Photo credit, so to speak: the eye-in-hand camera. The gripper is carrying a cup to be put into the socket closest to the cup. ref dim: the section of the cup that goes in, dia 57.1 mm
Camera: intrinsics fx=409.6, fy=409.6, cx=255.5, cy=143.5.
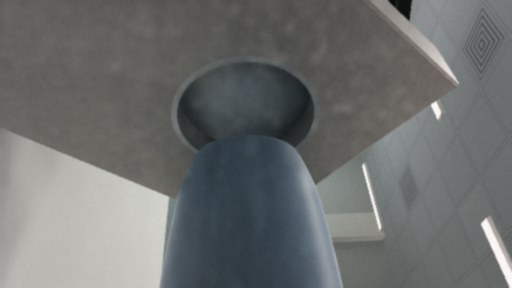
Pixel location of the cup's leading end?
(246, 159)
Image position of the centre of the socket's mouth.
(246, 119)
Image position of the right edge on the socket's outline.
(314, 116)
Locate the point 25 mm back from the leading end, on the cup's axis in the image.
(248, 211)
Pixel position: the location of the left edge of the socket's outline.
(177, 121)
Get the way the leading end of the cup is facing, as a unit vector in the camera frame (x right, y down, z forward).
[-0.04, -0.88, 0.48]
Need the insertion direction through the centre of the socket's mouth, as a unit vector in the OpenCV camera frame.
[-0.05, -0.72, 0.69]
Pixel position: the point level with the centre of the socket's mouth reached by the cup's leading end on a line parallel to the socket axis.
(246, 141)
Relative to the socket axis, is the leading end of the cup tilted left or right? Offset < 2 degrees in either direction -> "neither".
neither
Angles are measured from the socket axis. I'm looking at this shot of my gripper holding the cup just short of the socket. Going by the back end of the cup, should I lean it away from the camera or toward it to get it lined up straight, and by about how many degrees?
Toward the camera, 15.3°
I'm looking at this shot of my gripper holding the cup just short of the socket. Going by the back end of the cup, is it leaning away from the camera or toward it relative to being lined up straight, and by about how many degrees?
Away from the camera, 15.3°
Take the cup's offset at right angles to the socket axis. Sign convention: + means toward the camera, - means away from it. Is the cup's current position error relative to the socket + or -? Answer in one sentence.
The error is -.
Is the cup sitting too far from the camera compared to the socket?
Yes
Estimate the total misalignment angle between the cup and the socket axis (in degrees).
15.3
